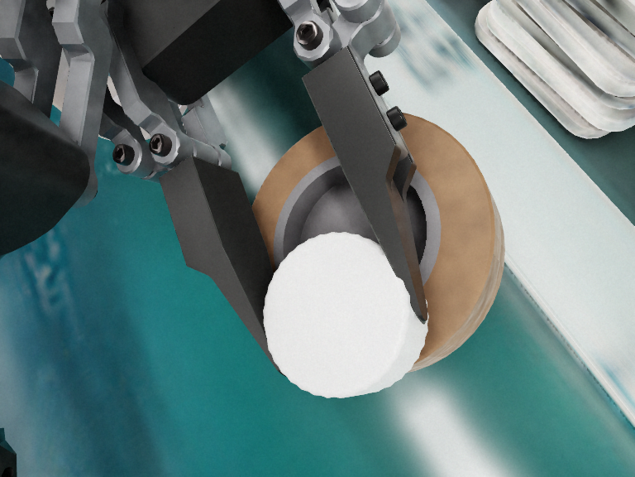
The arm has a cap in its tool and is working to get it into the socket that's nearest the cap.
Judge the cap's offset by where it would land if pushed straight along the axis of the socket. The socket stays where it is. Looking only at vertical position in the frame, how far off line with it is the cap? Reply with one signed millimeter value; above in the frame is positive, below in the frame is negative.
-19.0 mm

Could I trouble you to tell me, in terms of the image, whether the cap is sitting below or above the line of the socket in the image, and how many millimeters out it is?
Below, 19.0 mm

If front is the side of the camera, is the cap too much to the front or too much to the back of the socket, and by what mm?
Too much to the front, 11.2 mm.

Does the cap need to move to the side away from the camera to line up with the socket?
Yes
